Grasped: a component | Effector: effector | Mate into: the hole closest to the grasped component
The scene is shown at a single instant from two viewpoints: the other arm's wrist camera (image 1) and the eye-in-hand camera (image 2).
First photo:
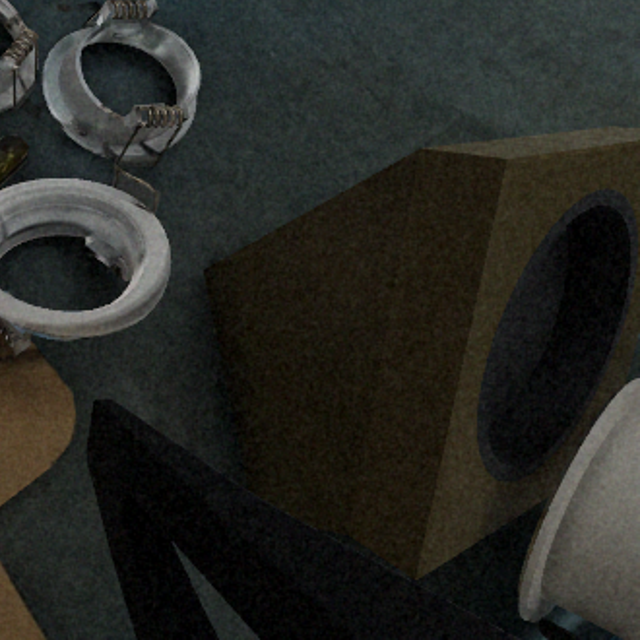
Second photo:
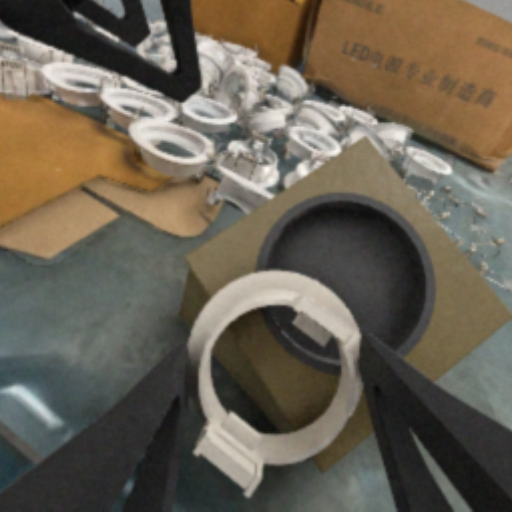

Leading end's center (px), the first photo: [578, 497]
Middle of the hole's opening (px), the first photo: [563, 340]
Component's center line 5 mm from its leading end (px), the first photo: [610, 512]
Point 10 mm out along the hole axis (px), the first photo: [629, 360]
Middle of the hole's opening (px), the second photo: [345, 279]
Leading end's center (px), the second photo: [275, 360]
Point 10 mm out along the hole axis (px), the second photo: [352, 278]
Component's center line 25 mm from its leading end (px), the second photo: [278, 388]
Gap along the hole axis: 6.6 mm
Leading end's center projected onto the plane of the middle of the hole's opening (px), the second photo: [274, 356]
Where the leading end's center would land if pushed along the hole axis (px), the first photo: [540, 479]

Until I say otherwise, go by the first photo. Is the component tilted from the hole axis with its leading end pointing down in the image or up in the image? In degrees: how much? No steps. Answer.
Up, 1.1°

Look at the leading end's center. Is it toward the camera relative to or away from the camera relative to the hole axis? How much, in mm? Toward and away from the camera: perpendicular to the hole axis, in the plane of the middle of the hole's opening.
Away, 22.0 mm

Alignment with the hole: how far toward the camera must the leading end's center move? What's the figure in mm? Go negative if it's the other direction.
22.0

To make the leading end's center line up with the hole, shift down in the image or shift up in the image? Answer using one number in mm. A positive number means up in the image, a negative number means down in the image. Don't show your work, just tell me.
32.5

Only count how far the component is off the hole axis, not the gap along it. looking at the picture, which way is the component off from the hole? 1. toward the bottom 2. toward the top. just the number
1

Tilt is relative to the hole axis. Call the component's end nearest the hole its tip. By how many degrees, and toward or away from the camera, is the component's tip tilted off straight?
4.2 degrees, toward the camera.

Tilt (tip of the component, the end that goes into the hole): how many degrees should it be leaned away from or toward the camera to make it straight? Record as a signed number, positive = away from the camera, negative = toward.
4.2°
